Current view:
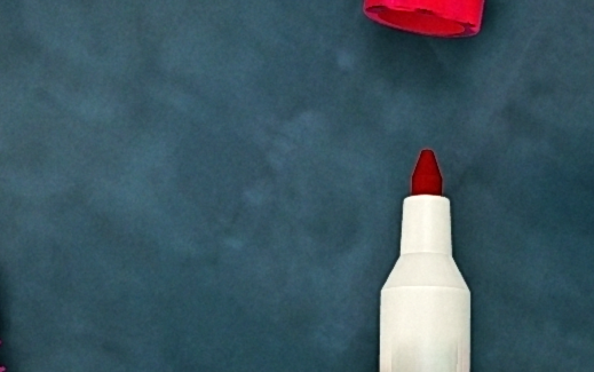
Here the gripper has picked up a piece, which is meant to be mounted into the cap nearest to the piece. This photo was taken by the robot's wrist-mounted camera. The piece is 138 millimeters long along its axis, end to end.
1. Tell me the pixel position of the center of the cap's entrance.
[421, 22]

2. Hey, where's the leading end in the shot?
[427, 150]

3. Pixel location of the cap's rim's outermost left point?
[377, 14]

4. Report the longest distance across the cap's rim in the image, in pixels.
89

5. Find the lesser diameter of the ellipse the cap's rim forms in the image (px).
18

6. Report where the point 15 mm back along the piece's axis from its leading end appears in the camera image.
[426, 256]

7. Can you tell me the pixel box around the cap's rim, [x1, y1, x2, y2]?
[377, 10, 465, 33]

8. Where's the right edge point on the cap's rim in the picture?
[465, 30]

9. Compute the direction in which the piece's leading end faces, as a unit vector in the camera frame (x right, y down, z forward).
[0.01, -1.00, 0.07]

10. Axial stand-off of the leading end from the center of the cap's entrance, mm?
18.5 mm

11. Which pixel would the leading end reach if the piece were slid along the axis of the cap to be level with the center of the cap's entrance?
[448, 16]

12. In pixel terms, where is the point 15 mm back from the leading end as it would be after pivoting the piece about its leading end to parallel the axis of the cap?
[410, 256]

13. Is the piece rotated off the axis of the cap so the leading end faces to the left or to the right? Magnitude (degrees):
8° left

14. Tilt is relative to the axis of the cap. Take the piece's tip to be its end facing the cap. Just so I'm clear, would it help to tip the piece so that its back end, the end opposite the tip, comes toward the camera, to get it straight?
No

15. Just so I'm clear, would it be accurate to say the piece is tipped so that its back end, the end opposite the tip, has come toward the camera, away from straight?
Yes

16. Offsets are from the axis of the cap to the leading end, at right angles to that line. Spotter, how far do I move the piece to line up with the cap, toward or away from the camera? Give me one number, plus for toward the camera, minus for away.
-7.1 mm

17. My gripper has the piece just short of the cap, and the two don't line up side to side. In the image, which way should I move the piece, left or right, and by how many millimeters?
Left, 3.6 mm

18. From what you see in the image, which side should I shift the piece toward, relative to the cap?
The left

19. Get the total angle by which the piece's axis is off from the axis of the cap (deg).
13
